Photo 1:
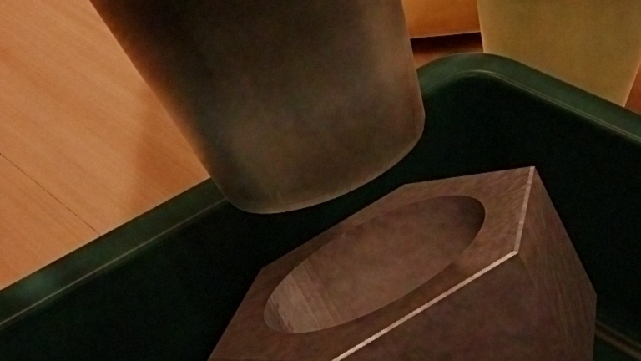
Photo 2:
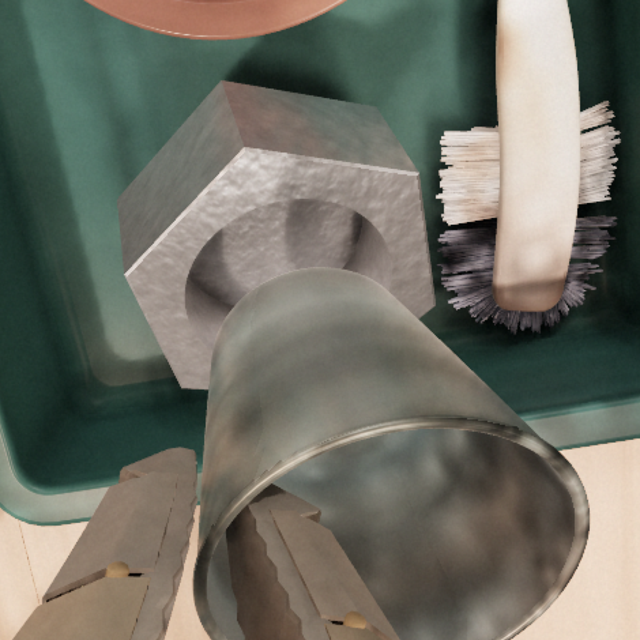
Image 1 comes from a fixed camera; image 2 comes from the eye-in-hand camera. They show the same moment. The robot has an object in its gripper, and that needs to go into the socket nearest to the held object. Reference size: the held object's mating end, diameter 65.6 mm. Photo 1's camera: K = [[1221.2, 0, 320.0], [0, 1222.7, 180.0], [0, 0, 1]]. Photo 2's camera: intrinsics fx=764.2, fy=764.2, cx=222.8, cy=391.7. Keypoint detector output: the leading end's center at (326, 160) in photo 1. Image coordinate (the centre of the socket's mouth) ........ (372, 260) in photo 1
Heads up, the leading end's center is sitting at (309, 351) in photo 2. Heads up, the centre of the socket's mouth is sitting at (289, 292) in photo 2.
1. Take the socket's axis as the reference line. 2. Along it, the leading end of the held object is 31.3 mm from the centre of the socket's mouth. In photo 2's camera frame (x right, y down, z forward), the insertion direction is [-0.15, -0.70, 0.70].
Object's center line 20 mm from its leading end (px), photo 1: (297, 92)
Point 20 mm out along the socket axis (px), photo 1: (338, 197)
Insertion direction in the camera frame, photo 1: [0.46, 0.85, 0.27]
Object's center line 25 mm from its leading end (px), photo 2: (329, 405)
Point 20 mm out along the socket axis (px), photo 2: (303, 333)
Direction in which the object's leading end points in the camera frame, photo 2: [-0.11, -0.59, 0.80]
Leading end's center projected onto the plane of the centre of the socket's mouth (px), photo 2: (286, 284)
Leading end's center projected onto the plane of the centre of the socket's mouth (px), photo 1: (380, 260)

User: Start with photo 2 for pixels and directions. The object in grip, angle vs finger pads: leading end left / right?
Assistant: Left

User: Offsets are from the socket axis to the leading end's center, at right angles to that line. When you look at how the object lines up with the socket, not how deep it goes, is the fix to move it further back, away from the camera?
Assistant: Yes

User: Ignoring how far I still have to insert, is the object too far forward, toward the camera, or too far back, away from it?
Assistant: It's too far forward.

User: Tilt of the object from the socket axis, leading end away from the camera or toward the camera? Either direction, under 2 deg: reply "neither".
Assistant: Away

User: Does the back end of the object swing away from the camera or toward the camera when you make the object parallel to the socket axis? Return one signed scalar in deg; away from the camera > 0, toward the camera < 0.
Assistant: 9
